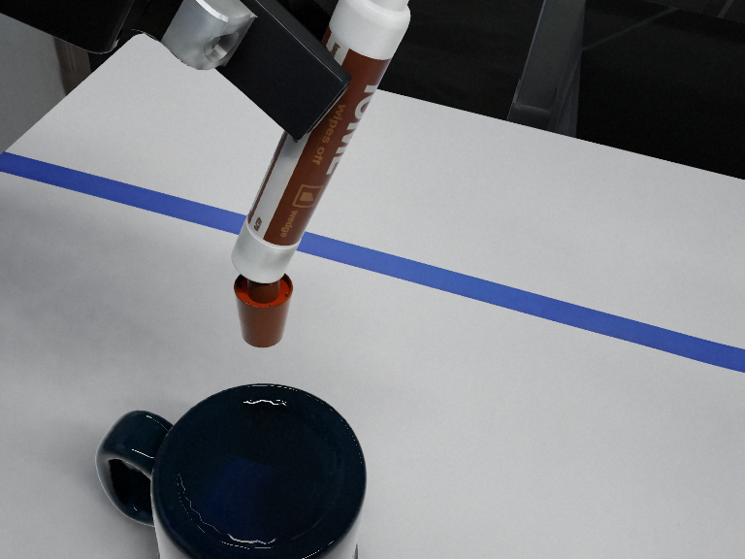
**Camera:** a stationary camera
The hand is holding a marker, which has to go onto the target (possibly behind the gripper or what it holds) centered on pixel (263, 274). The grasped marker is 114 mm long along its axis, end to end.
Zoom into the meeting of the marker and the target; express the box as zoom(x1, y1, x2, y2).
zoom(190, 200, 320, 330)
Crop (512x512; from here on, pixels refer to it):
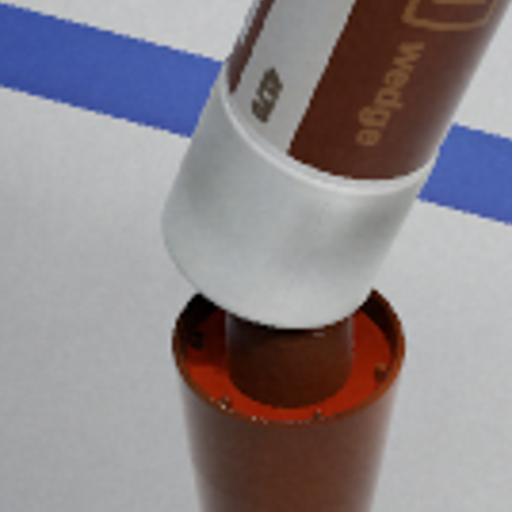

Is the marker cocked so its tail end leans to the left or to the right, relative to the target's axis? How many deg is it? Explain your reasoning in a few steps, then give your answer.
Lower end at (267, 247)
20 mm back along its center line: (349, 70)
If it were straight, that would be at (270, 57)
The difference has a component of 80.0 px to the right
At about 13.38 px/mm, that's 80.0 / 13.38 = 6.0 mm
Its tail end leans asin(6.0 / 20) = 17° that way, so its lower end points to the left
So: 17° right

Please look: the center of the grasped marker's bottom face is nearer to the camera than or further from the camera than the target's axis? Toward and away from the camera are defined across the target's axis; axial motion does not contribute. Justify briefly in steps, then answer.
Lower end at (267, 247), target at (290, 295)
Gap along the axis ≈ 3.2 mm
Pushed straight on, it lands at (267, 275)
Its miss has a component of 19.0 px further from the camera
Scale that way ≈ 8.76 px/mm
Offset = 19.0 / 8.76 = 2.2 mm
So: further
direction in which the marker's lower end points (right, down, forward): [-0.41, 0.66, 0.63]
